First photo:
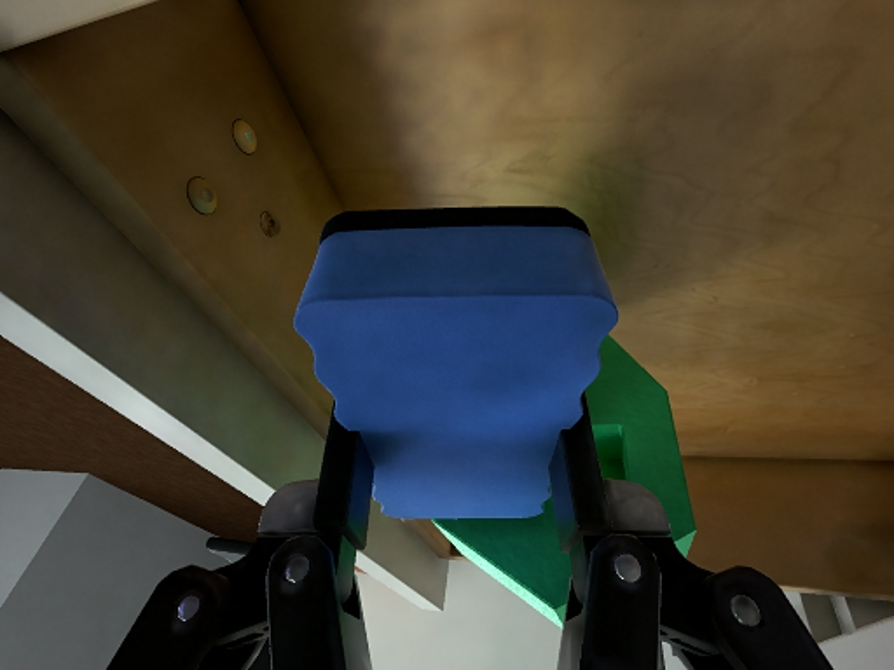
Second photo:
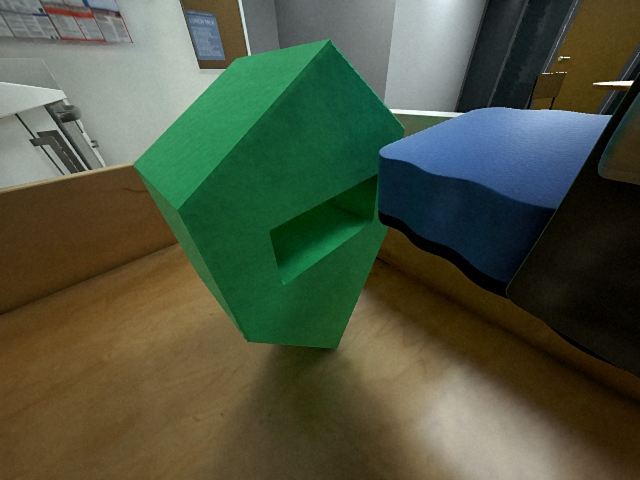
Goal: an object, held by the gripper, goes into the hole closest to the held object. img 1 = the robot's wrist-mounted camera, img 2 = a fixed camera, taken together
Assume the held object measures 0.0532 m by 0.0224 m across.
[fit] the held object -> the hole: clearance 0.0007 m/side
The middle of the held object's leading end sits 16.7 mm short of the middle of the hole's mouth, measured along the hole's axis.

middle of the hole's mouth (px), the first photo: (550, 453)
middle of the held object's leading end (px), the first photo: (462, 486)
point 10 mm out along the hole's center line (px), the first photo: (547, 441)
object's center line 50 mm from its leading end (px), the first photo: (459, 415)
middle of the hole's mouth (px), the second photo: (335, 224)
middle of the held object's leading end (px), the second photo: (424, 160)
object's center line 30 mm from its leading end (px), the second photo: (525, 189)
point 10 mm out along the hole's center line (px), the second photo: (356, 234)
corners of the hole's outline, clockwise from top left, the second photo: (268, 230), (378, 172), (373, 221), (282, 286)
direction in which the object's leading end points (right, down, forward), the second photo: [-0.51, -0.50, 0.70]
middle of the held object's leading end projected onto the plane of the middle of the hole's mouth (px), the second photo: (382, 153)
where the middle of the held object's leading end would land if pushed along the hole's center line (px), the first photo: (473, 503)
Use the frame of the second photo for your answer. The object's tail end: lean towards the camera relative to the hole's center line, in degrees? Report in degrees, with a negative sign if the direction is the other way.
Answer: +12.6
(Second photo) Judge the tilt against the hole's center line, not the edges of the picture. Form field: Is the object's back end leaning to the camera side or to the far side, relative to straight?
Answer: The back end leans 12.6° to the camera side.
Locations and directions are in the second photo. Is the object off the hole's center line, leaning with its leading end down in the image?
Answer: no
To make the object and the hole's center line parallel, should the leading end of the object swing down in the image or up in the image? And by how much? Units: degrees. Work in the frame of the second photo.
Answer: down, 6.6°
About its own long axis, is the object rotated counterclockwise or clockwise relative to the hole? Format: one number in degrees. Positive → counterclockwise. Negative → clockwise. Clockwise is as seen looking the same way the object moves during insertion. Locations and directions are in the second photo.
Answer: +6.5
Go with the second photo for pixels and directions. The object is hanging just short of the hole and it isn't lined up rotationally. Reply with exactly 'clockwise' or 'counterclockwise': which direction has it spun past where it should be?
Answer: counterclockwise
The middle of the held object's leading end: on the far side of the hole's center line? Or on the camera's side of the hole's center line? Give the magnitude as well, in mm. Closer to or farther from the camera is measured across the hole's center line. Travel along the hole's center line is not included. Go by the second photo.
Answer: far side, 15.8 mm
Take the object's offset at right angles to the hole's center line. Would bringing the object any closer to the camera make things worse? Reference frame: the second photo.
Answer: No
